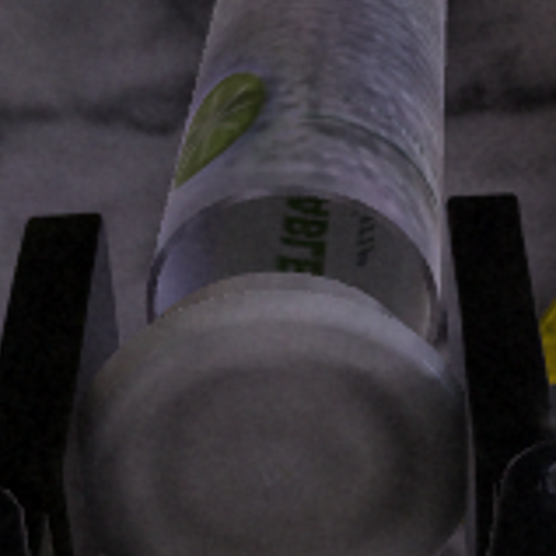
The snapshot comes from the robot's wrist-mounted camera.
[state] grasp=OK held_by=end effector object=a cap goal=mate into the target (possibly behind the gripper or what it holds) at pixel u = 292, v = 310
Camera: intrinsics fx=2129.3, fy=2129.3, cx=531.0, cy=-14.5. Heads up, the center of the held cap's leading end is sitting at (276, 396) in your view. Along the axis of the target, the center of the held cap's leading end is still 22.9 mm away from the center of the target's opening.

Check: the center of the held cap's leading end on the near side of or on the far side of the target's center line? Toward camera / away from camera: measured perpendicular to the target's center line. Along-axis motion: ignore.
Near side
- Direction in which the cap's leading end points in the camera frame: [-0.09, -0.46, 0.88]
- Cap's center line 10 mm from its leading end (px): (275, 469)
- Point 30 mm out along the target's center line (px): (265, 509)
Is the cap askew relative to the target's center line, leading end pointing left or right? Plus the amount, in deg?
Left, 4.3 deg
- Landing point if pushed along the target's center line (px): (296, 253)
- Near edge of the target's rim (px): (308, 194)
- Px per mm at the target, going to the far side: 8.1
